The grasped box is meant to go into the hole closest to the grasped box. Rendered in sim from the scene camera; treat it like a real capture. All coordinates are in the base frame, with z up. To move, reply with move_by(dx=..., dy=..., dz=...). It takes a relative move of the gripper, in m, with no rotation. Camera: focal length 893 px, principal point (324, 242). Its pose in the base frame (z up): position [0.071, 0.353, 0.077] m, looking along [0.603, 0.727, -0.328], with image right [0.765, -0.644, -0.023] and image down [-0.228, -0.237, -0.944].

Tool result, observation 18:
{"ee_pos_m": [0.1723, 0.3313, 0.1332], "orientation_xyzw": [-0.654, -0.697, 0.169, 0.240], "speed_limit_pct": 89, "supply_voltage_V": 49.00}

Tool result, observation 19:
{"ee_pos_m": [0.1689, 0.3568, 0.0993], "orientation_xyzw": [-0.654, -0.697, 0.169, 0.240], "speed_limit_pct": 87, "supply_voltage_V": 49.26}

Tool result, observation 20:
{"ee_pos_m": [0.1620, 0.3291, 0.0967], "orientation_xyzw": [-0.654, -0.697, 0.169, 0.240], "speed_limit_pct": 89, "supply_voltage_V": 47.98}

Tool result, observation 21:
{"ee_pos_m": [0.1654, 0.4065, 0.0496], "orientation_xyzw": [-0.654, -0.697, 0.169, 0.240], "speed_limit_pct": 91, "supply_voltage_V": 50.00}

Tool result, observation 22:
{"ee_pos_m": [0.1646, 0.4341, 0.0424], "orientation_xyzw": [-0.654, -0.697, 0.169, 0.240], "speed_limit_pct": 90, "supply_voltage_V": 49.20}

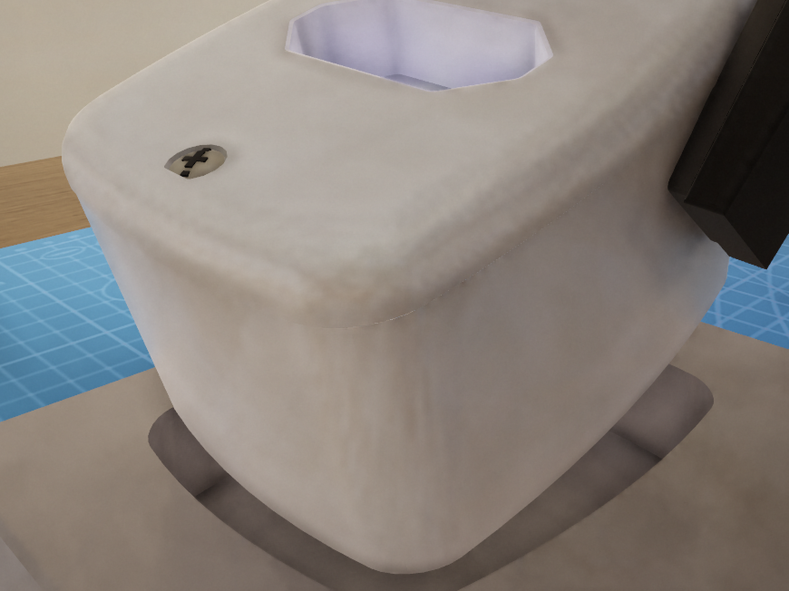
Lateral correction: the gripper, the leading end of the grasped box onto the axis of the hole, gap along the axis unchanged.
move_by(dx=-0.0015, dy=0.0006, dz=0.0000)
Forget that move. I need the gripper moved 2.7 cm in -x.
move_by(dx=-0.0270, dy=0.0000, dz=0.0000)
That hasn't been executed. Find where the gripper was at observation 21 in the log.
[0.1654, 0.4065, 0.0496]
